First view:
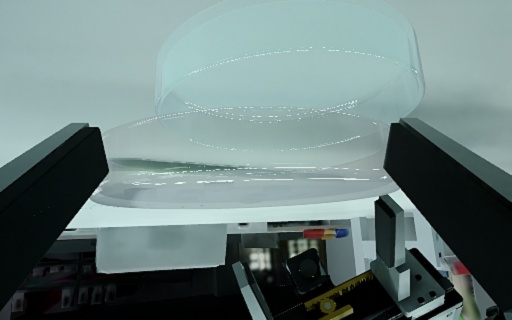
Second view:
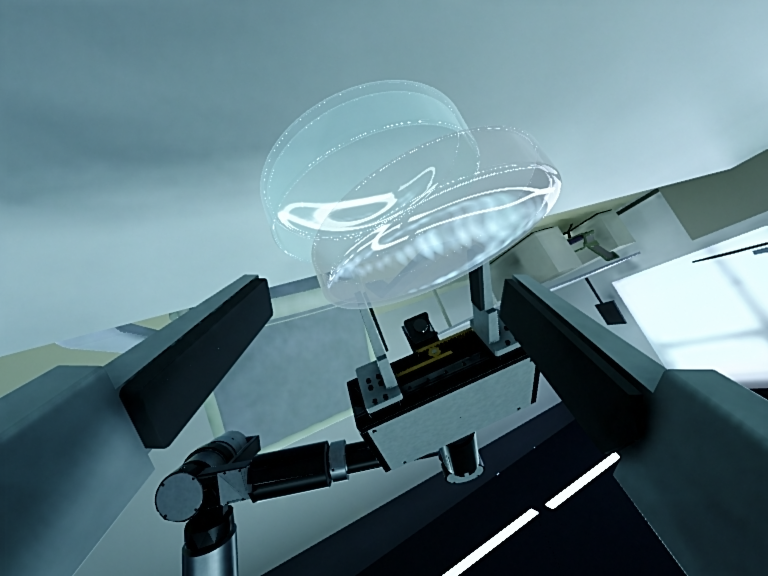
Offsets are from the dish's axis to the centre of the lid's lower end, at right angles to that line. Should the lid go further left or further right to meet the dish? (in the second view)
left

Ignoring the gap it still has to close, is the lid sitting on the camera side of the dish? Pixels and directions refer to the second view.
No

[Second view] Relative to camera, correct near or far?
Near

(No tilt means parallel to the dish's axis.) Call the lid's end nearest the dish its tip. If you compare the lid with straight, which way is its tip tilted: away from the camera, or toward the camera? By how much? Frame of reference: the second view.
Away from the camera, 2 degrees

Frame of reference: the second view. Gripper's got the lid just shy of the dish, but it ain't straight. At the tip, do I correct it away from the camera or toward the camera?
Toward
